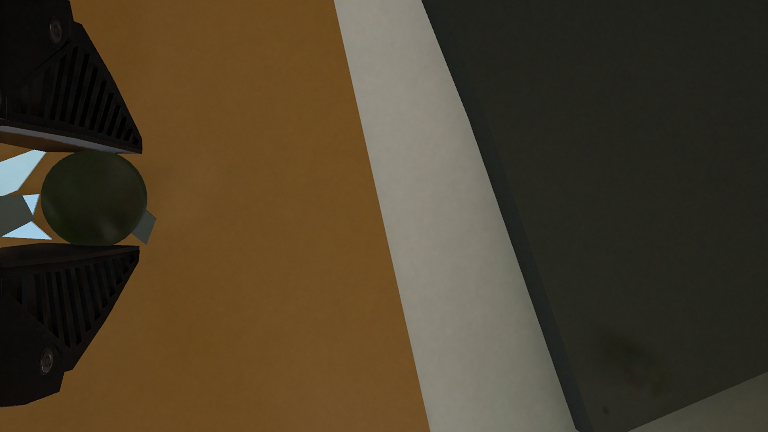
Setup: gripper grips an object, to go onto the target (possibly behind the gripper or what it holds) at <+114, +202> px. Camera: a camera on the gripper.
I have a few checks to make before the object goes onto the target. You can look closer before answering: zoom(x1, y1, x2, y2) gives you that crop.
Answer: zoom(40, 110, 200, 270)
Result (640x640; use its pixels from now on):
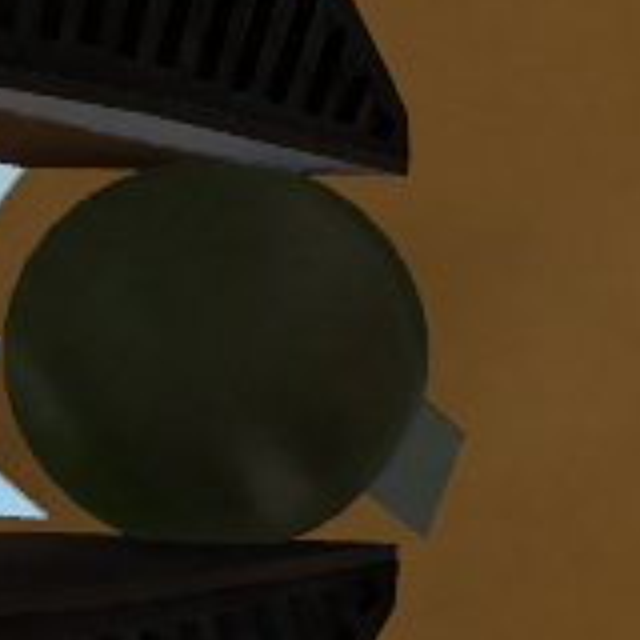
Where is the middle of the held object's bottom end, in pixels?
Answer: [231, 349]
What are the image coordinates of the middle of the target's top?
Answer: [297, 369]
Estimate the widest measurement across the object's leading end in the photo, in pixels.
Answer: 402
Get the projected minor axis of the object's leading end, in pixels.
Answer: 376
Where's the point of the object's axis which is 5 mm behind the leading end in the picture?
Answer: [215, 357]
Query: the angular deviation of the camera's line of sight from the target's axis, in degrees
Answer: 7
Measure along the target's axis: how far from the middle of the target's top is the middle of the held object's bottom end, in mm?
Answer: Can't tell exactly when looking along the axis: roughly 23 to 49 mm. A look from the side would settle it.
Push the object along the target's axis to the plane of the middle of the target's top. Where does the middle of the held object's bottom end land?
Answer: [287, 338]
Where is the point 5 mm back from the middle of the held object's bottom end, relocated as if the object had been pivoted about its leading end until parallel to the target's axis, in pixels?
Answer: [221, 351]
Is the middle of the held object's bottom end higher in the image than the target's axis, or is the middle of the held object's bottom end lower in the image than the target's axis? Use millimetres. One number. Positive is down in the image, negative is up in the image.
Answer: -2.4
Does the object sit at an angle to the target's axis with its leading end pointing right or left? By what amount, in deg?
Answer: 4° right
